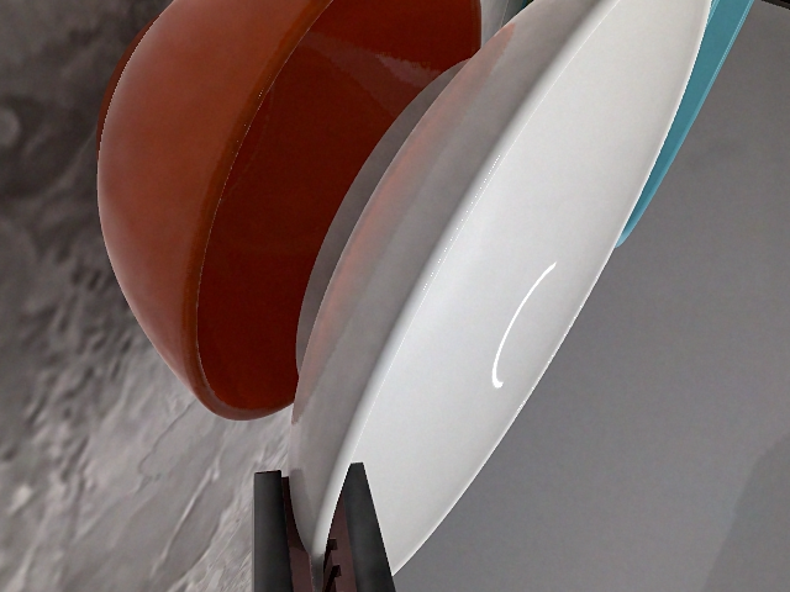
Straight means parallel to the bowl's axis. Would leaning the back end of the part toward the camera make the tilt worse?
Yes
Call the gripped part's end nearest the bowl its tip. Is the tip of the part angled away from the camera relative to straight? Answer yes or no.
yes
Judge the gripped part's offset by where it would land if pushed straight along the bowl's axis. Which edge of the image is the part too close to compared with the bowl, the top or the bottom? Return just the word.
bottom
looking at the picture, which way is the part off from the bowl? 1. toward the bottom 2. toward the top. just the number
1
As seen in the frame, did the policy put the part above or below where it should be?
Below
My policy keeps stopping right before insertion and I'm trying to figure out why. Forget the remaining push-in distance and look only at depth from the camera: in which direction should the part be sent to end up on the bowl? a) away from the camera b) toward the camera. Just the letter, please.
b
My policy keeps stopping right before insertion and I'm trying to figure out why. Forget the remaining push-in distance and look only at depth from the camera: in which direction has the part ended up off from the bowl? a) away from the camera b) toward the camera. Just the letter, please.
a
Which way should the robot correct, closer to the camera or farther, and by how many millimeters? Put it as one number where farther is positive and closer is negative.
-7.9 mm
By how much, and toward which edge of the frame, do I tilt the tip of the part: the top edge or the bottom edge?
3° toward the bottom edge
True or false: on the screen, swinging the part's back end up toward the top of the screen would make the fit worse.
False
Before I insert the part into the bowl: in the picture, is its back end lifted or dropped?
Dropped
